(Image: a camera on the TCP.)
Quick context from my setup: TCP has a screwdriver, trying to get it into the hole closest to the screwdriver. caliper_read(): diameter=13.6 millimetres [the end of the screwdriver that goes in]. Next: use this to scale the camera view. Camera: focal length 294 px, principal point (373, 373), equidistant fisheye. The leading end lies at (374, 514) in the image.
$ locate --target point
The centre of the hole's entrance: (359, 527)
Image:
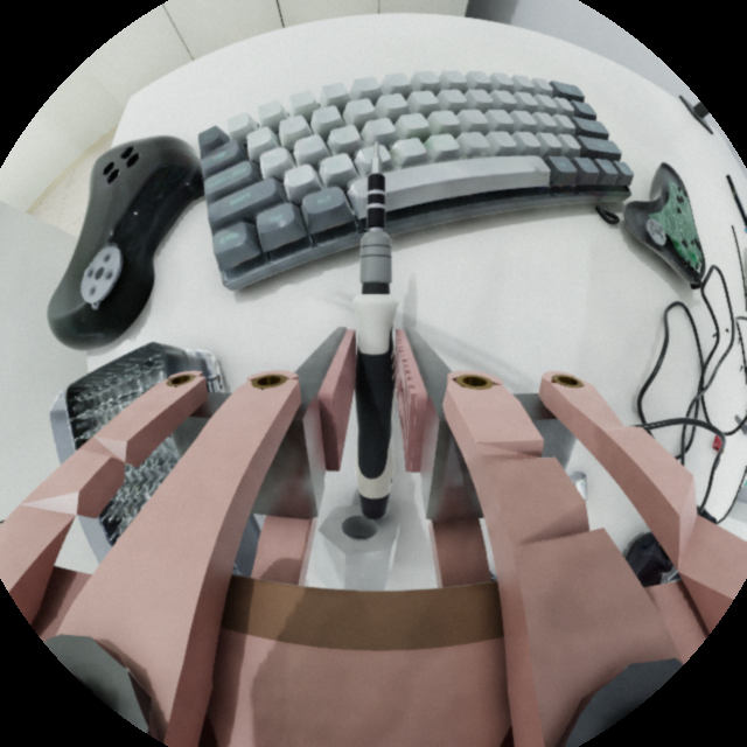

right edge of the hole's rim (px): (378, 528)
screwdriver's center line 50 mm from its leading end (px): (375, 414)
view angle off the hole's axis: 48°
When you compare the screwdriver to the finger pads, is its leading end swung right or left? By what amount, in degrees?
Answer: 0°
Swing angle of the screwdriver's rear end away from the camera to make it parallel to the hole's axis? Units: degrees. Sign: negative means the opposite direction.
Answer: 1
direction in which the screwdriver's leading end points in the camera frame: [-0.01, 0.97, 0.23]
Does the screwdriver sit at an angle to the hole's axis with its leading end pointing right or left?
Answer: right
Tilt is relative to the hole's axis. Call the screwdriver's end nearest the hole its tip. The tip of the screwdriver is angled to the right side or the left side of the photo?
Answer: It is angled to the right side.
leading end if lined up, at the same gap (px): (360, 525)
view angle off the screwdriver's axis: 49°
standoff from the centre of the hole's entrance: 1.1 mm
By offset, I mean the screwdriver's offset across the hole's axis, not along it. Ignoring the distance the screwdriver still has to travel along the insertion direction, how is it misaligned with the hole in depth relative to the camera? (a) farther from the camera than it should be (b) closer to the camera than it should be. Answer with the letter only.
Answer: a
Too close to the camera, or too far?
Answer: Too far.
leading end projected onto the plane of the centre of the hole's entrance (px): (374, 516)
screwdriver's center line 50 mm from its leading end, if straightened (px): (384, 413)
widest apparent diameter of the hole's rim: 36 px
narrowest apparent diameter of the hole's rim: 24 px
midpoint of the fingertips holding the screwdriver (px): (375, 355)
